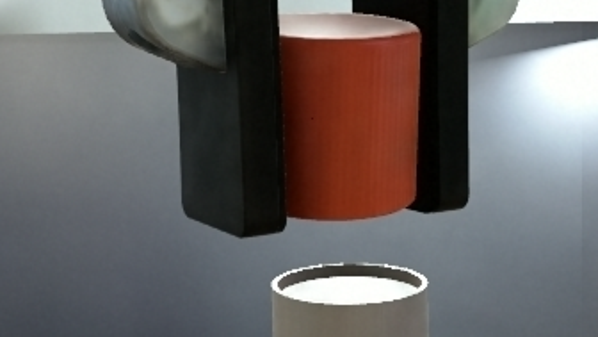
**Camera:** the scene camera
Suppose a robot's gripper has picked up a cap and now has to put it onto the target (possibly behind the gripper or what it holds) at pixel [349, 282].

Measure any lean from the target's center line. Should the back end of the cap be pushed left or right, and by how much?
Left, 3°
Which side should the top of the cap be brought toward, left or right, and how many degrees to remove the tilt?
Left, 3°
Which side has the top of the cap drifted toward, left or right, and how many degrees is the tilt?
Right, 3°
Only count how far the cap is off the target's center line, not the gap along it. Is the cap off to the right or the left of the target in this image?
The left
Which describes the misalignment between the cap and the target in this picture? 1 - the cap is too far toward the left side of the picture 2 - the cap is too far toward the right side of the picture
1
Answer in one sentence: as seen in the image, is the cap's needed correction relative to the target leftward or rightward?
Its needed correction is rightward.
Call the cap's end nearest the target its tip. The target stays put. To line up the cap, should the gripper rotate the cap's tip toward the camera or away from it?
Rotate the tip 6° toward the camera.
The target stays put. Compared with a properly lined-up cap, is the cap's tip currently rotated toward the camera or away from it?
The tip is rotated 6° away from the camera.
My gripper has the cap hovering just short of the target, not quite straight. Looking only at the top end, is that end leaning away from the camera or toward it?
Toward the camera.
